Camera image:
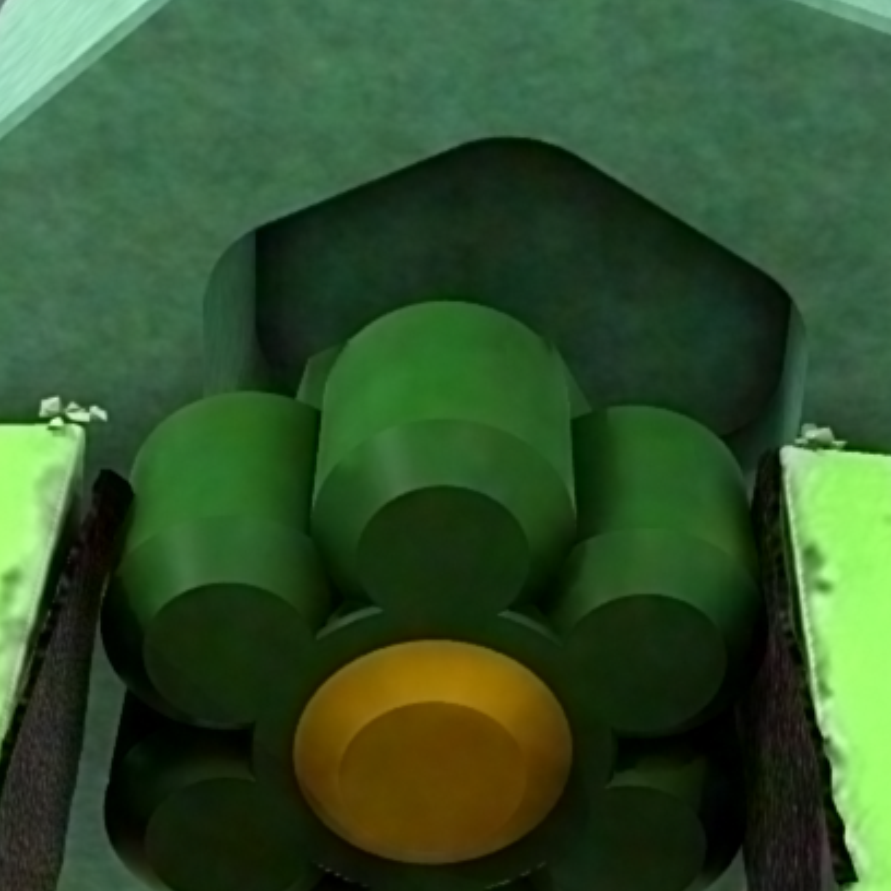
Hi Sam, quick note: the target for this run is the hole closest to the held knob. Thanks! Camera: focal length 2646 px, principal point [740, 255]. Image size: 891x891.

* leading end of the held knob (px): [441, 449]
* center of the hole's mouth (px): [501, 422]
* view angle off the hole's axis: 35°
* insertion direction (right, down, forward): [0.01, -0.51, 0.86]
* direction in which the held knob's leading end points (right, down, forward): [-0.09, -0.45, 0.89]
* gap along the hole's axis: 3 mm
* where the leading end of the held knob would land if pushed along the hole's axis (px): [446, 424]

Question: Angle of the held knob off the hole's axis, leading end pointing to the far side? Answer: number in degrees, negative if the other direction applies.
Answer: +5

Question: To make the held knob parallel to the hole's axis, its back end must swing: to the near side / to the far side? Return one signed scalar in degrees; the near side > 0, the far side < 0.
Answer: -5

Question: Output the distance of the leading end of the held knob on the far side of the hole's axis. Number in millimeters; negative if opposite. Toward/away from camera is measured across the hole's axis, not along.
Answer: +1

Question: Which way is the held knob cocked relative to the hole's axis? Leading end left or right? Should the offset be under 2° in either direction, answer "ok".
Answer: left
